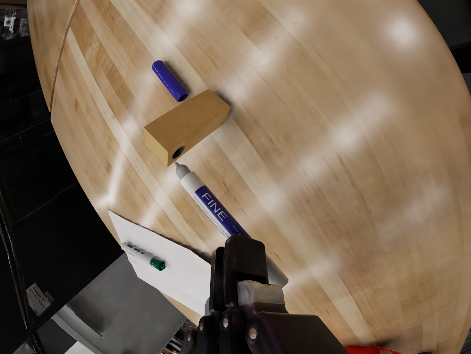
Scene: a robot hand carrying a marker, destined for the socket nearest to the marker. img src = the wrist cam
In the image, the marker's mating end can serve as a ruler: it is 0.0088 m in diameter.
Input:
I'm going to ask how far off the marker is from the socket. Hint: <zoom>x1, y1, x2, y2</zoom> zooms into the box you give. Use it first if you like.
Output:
<zoom>120, 120, 220, 220</zoom>
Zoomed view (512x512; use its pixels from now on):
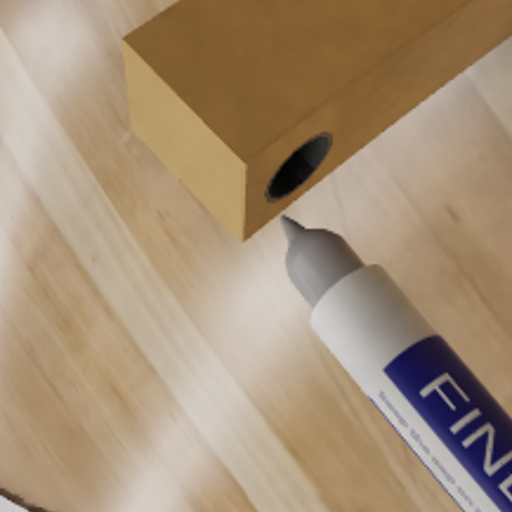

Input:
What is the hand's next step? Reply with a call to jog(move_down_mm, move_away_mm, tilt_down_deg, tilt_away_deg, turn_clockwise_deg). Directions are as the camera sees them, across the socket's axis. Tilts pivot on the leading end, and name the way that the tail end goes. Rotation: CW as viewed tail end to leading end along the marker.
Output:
jog(-6.2, -0.3, -5, 11, 0)
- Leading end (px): [282, 216]
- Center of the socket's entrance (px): [299, 167]
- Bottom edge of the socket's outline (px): [270, 197]
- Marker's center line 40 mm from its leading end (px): [474, 449]
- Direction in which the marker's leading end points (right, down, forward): [-0.66, -0.71, 0.25]
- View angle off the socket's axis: 70.5°
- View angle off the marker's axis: 61.3°
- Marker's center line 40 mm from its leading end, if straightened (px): [503, 431]
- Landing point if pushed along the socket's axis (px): [267, 201]
